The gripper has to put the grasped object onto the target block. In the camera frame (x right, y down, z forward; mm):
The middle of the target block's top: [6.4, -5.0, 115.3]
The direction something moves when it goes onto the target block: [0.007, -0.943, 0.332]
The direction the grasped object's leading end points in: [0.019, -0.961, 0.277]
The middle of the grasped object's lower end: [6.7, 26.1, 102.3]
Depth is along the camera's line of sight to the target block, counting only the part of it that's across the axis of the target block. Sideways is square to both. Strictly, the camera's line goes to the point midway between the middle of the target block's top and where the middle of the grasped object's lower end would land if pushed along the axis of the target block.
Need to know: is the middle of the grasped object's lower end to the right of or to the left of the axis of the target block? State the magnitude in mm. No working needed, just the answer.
Right, 1 mm
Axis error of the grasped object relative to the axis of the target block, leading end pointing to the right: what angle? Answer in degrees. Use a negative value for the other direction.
1
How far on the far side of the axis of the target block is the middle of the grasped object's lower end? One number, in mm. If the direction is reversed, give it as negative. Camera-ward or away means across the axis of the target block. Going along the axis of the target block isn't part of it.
-2
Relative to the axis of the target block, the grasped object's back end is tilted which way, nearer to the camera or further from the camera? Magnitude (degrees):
Further, 3°
